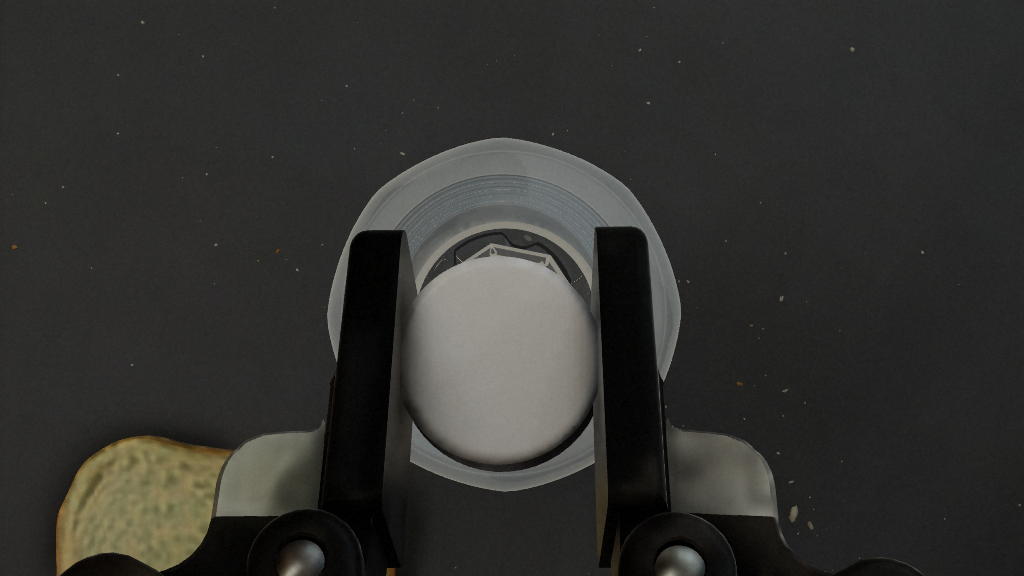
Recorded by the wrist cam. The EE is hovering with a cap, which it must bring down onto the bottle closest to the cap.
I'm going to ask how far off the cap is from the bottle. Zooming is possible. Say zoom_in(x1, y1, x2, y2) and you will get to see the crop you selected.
zoom_in(270, 86, 760, 576)
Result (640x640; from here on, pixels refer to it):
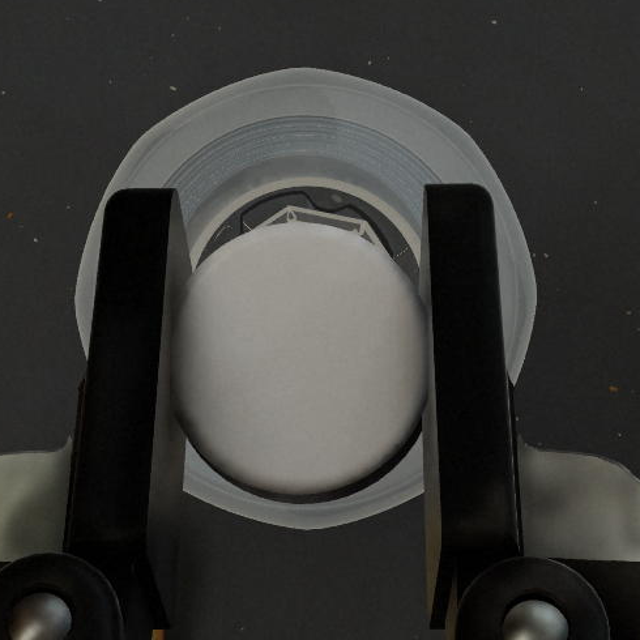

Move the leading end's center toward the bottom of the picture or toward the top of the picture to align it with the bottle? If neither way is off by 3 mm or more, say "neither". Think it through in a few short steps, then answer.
Leading end at (303, 369), bottle at (309, 306)
Gap along the axis ≈ 3.0 mm
Pushed straight on, it lands at (303, 367)
Its miss has a component of 60.9 px toward the bottom of the picture
Scale that way ≈ 9.51 px/mm
Offset = 60.9 / 9.51 = 6.4 mm
Answer: up

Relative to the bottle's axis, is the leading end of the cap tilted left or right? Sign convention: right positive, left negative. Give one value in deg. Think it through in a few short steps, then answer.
Leading end at (303, 369)
10 mm back along its center line: (299, 361)
If it were straight, that would be at (303, 375)
The difference has a component of 3.3 px left
At about 10.34 px/mm, that's 3.3 / 10.34 = 0.3 mm
Its back end leans asin(0.3 / 10) = 2° that way, so its leading end points right
Answer: +2

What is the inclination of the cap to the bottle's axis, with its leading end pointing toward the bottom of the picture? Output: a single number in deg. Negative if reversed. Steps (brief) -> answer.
Leading end at (303, 369)
10 mm back along its center line: (299, 361)
If it were straight, that would be at (303, 375)
The difference has a component of 14.5 px toward the top of the picture
At about 10.34 px/mm, that's 14.5 / 10.34 = 1.4 mm
Its back end leans asin(1.4 / 10) = 8° that way, so its leading end points toward the bottom of the picture
Answer: +8

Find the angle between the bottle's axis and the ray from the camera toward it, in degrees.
1

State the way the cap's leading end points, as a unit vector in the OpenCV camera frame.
[0.02, 0.15, 0.99]
